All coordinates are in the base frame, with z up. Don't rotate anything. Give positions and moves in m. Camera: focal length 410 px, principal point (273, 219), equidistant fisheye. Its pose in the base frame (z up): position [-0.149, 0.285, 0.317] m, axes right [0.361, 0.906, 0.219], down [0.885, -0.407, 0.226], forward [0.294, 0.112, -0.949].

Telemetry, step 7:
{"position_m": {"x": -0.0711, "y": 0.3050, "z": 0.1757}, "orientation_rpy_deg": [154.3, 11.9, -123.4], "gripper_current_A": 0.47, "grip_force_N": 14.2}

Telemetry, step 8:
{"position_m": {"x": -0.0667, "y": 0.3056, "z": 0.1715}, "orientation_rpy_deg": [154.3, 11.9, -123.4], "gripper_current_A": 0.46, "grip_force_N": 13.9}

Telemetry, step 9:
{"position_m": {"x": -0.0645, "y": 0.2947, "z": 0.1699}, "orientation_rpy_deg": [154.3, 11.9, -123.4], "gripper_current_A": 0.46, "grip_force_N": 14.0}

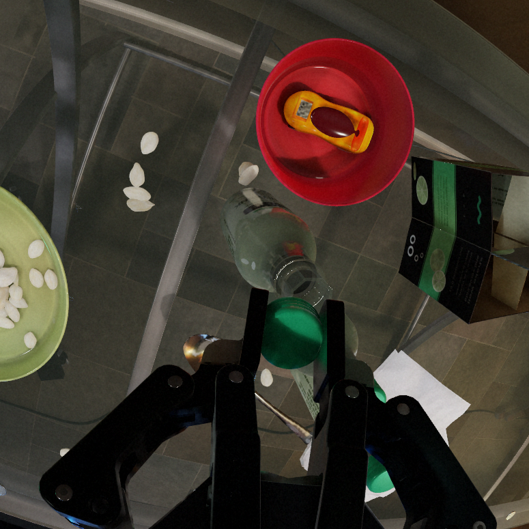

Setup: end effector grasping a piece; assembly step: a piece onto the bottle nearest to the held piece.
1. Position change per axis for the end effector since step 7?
{"x": 0.0066, "y": -0.0103, "z": -0.0058}
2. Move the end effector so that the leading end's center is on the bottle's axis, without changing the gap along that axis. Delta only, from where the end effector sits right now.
{"x": -0.0033, "y": 0.0134, "z": 0.0000}
